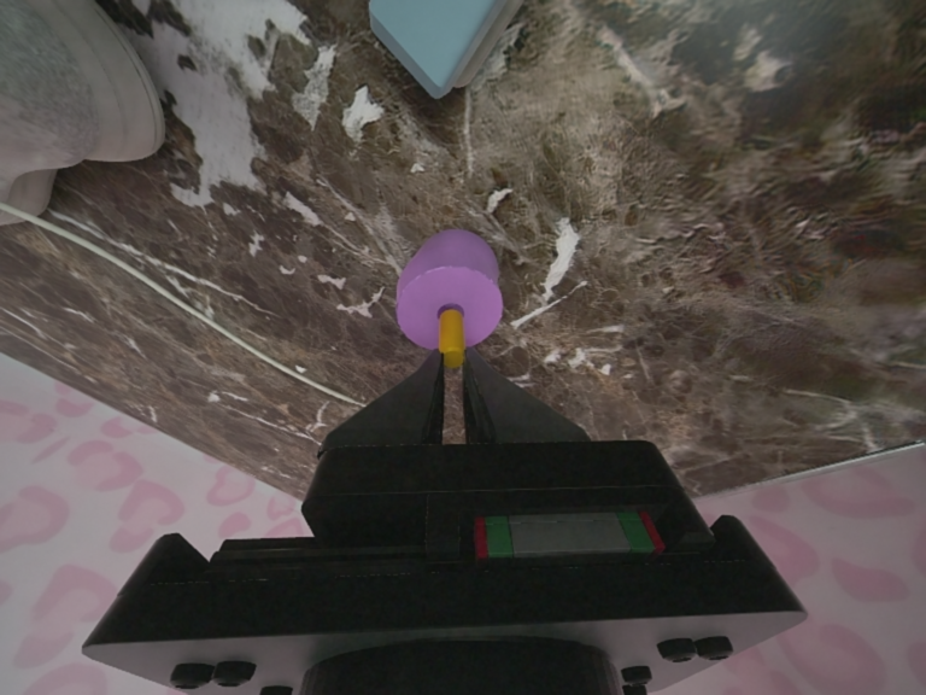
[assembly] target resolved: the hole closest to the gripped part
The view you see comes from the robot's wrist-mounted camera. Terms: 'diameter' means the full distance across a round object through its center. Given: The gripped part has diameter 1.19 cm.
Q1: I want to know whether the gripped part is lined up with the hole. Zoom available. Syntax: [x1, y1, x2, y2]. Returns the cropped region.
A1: [380, 270, 510, 400]
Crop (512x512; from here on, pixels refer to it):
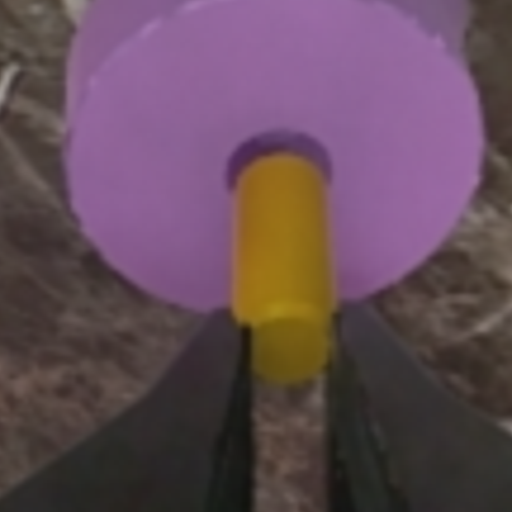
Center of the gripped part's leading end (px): (281, 188)
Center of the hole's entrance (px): (278, 173)
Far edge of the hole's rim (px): (285, 214)
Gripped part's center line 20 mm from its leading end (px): (284, 283)
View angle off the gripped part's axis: 33°
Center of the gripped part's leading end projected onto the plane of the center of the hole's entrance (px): (274, 149)
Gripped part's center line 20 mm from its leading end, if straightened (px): (298, 296)
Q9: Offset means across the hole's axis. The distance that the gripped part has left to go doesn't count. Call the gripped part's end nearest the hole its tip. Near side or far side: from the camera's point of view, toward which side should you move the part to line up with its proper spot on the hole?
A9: Far side
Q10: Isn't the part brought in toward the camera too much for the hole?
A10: Yes
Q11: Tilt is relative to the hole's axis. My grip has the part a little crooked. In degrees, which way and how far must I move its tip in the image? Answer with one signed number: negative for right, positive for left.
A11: 4°
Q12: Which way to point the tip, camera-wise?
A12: Toward the camera.
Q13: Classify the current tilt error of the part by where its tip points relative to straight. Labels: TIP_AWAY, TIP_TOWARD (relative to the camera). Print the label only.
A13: TIP_AWAY
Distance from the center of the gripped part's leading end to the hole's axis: 4.2 mm
